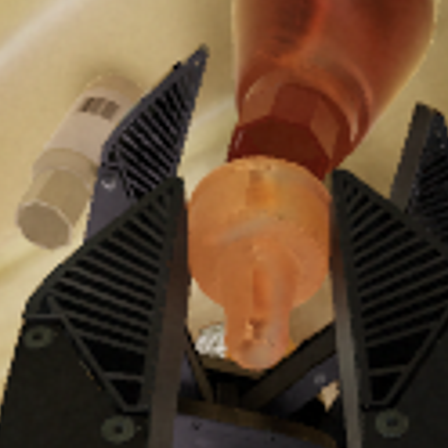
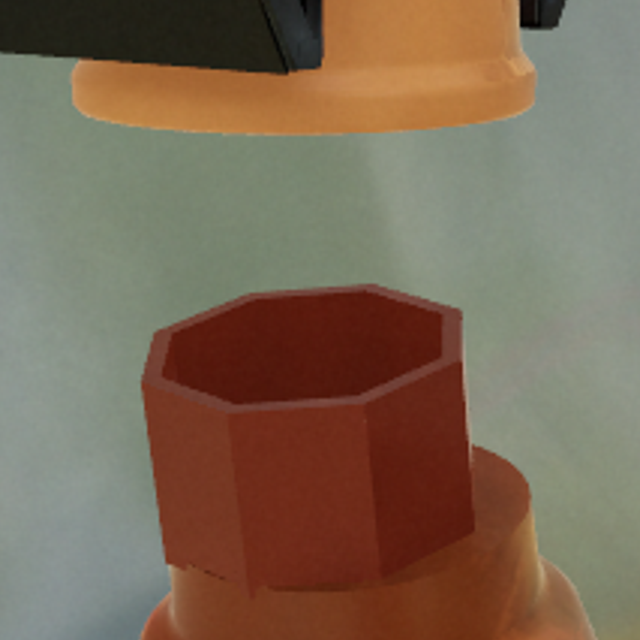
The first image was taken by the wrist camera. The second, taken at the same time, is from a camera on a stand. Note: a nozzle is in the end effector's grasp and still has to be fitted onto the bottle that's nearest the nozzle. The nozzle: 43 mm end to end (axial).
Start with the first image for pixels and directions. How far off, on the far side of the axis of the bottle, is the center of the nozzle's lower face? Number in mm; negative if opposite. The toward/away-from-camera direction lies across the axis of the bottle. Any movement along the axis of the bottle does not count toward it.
2.3
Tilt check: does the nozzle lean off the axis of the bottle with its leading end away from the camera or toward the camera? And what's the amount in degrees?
away, 4°
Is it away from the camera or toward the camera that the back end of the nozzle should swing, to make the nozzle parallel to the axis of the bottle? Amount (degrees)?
away, 4°
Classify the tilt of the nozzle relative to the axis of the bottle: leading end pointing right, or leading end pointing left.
left
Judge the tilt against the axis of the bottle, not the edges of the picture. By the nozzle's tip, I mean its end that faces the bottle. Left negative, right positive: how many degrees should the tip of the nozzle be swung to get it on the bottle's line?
11°
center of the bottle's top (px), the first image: (277, 159)
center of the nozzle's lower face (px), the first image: (260, 216)
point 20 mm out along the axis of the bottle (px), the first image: (259, 213)
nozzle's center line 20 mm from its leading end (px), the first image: (259, 277)
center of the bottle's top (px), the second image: (303, 345)
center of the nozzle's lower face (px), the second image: (304, 106)
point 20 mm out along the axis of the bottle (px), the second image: (275, 79)
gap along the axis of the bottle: 18.3 mm
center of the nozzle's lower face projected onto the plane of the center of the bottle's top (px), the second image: (329, 350)
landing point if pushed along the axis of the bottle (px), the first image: (276, 168)
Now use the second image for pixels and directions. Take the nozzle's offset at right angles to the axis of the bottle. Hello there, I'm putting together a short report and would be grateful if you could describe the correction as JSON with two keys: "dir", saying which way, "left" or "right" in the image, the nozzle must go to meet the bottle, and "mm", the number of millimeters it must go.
{"dir": "left", "mm": 1.8}
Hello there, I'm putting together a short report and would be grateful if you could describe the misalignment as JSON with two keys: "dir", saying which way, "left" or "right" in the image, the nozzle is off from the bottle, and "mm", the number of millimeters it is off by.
{"dir": "right", "mm": 1.8}
